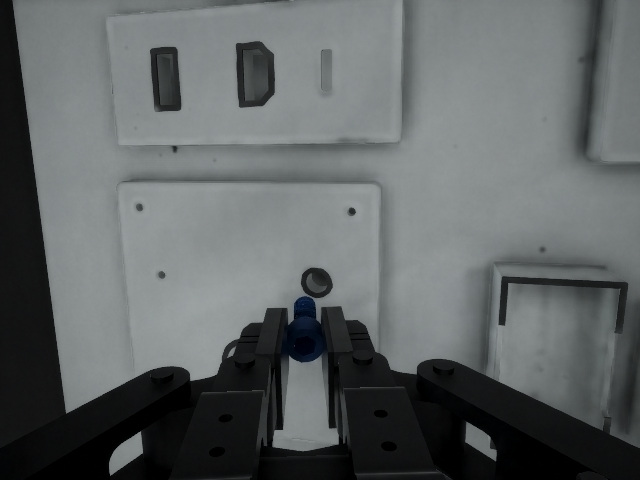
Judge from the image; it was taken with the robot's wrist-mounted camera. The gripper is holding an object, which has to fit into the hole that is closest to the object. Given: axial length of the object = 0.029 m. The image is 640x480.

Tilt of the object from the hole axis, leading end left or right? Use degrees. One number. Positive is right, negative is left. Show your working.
Leading end at (304,305)
20 mm back along its center line: (304,332)
If it were straight, that would be at (289,324)
The difference has a component of 14.2 px right
At about 2.86 px/mm, that's 14.2 / 2.86 = 5.0 mm
Its tail end leans asin(5.0 / 20) = 14° that way, so its leading end points left
=> -14
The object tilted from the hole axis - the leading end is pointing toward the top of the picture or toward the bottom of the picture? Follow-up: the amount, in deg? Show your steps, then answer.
Leading end at (304,305)
20 mm back along its center line: (304,332)
If it were straight, that would be at (289,324)
The difference has a component of 7.5 px toward the bottom of the picture
At about 2.78 px/mm, that's 7.5 / 2.78 = 2.7 mm
Its tail end leans asin(2.7 / 20) = 8° that way, so its leading end points toward the top of the picture
=> up, 8°
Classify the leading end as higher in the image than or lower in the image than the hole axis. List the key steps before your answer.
Leading end at (304,305), hole at (316,282)
Gap along the axis ≈ 11.4 mm
Pushed straight in, it lands at (311,296)
Its miss has a component of 13.4 px toward the bottom of the picture
Scale that way ≈ 2.39 px/mm
Offset = 13.4 / 2.39 = 5.6 mm
=> lower
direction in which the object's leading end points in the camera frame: [-0.03, -0.33, 0.94]
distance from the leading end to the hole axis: 5.9 mm
